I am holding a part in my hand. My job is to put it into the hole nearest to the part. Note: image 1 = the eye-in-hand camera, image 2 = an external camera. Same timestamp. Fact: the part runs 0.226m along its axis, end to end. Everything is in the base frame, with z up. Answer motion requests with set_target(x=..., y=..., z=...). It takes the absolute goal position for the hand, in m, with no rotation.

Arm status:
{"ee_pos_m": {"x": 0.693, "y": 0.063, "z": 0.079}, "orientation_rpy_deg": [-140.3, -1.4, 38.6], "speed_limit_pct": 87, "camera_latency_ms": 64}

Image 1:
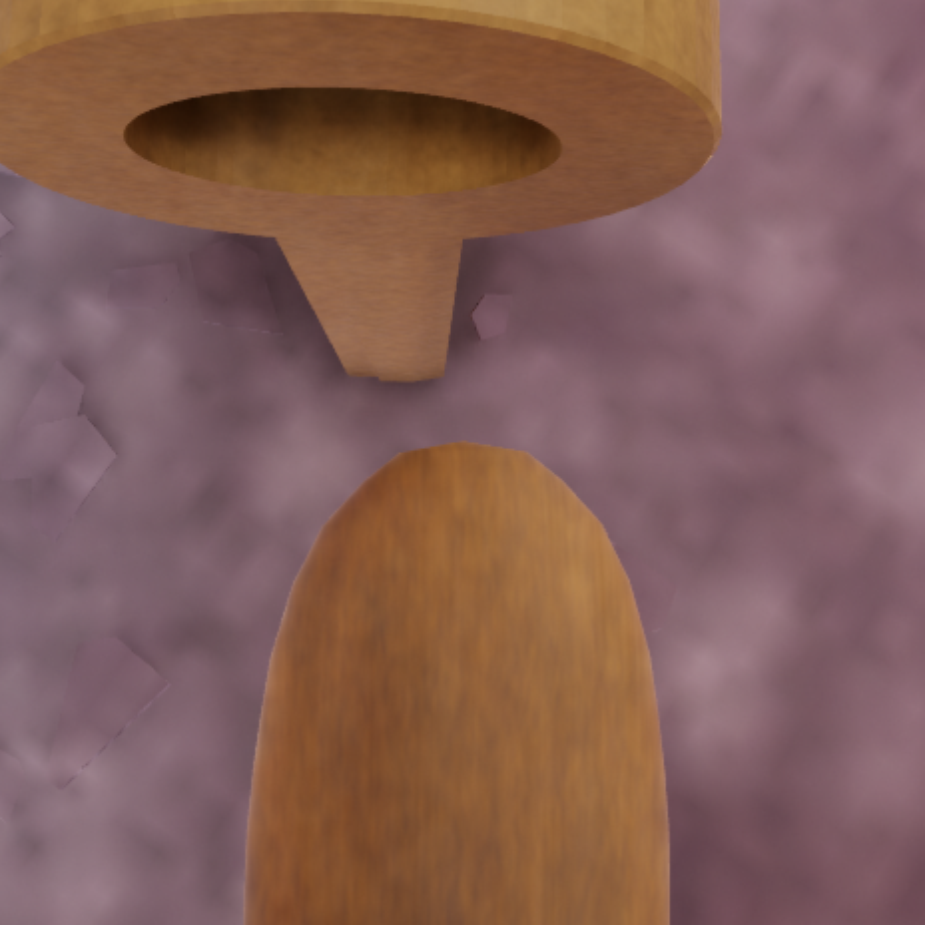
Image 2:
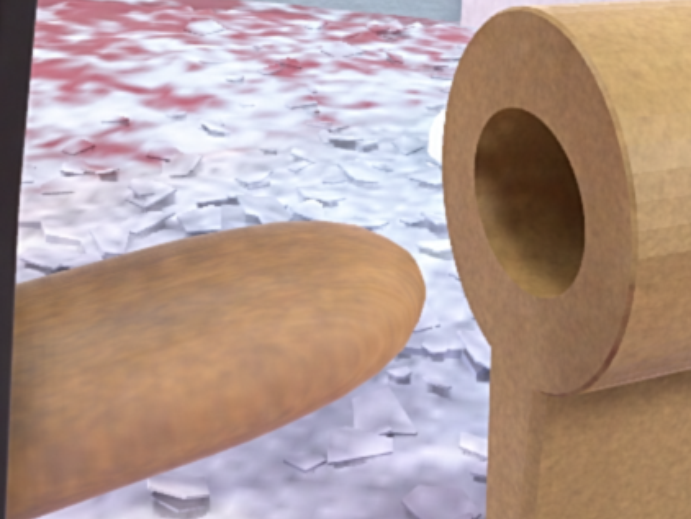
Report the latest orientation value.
[-140.3, -1.4, 38.6]
